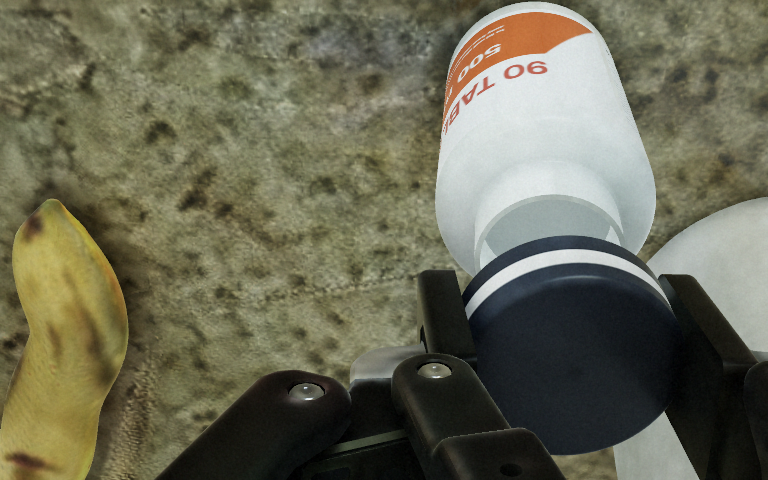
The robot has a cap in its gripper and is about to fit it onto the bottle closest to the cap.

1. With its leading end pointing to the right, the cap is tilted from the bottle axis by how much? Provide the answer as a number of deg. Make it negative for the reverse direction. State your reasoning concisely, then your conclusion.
Leading end at (558, 325)
10 mm back along its center line: (568, 358)
If it were straight, that would be at (562, 359)
The difference has a component of 5.4 px to the right
At about 5.72 px/mm, that's 5.4 / 5.72 = 0.9 mm
Its tail end leans asin(0.9 / 10) = 5° that way, so its leading end points to the left
Answer: -5

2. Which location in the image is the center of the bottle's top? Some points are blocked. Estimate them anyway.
(550, 260)

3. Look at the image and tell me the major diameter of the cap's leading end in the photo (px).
215 px

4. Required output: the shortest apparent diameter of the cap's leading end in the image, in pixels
171 px

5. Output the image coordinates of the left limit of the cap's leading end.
(453, 341)

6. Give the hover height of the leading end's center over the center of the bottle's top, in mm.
22.9 mm

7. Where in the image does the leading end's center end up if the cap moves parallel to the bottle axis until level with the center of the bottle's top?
(551, 260)
